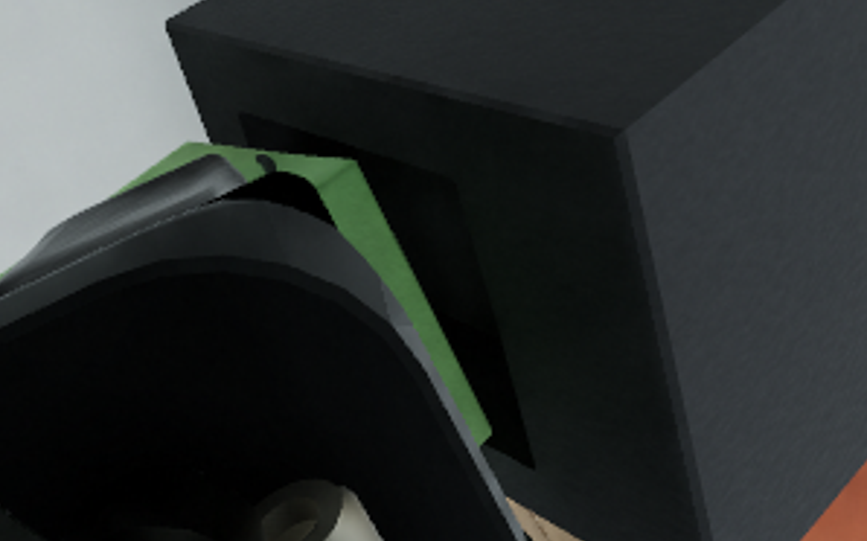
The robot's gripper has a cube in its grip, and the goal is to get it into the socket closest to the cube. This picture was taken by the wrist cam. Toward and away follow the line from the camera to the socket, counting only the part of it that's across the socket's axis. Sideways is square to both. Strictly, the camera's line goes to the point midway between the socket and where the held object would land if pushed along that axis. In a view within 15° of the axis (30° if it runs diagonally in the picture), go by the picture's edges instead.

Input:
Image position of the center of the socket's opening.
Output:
(379, 283)
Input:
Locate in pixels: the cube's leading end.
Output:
(335, 276)
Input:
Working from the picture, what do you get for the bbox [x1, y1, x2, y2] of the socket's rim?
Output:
[232, 107, 540, 475]
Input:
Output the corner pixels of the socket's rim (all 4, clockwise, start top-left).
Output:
(232, 107), (454, 178), (540, 475), (326, 358)
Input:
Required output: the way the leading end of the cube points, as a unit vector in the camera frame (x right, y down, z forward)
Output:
[0.70, -0.54, 0.46]
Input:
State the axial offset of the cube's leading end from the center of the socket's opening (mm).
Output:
3.8 mm
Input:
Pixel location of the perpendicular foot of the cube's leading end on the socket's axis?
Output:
(355, 302)
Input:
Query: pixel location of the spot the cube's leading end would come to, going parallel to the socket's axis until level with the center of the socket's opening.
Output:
(359, 257)
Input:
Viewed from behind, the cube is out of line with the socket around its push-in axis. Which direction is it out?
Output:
Counterclockwise
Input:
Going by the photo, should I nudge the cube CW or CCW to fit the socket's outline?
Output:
Nudge it 10° CW.
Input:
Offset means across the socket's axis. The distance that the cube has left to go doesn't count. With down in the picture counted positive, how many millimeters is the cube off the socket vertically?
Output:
-3.6 mm
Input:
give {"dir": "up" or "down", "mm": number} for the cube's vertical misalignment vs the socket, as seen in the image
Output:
{"dir": "up", "mm": 3.6}
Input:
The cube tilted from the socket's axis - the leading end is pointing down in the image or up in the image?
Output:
up
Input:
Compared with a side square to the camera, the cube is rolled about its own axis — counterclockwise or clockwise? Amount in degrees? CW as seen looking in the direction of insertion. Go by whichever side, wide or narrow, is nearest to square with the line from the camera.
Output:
clockwise, 29°
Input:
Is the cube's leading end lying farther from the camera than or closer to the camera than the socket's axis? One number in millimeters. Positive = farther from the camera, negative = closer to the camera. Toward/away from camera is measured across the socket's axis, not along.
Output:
0.1
